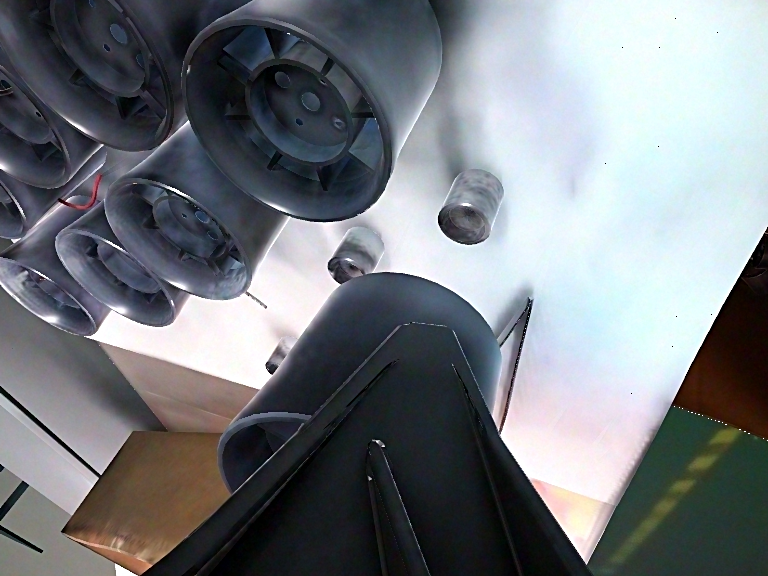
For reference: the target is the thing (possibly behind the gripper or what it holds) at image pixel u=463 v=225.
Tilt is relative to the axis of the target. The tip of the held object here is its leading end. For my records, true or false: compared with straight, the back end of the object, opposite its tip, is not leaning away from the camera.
True

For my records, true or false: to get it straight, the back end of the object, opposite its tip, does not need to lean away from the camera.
False

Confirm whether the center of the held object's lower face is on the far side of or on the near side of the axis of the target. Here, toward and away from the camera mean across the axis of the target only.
Far side

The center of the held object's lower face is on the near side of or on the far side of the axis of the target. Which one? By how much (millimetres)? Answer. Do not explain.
Far side, 4.7 mm

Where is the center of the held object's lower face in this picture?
[406, 349]

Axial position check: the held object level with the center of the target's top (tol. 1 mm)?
No

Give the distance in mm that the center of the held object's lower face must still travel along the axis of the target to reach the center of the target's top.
49.4 mm

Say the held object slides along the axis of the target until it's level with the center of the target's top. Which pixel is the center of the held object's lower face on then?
[456, 233]
